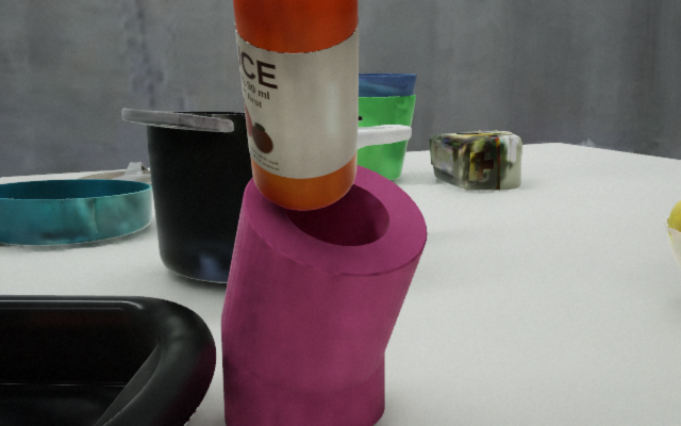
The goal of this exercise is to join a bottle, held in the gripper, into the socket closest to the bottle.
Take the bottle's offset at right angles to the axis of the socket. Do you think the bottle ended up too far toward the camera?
No
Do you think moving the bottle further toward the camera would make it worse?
No
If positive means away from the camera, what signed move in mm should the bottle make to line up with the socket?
-3 mm
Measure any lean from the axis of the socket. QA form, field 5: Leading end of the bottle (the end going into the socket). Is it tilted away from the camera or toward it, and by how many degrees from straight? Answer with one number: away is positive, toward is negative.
8°
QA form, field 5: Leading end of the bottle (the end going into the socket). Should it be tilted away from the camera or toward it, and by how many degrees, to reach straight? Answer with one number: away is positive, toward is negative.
-8°
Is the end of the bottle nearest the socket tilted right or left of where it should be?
right
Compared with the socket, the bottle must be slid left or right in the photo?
Right
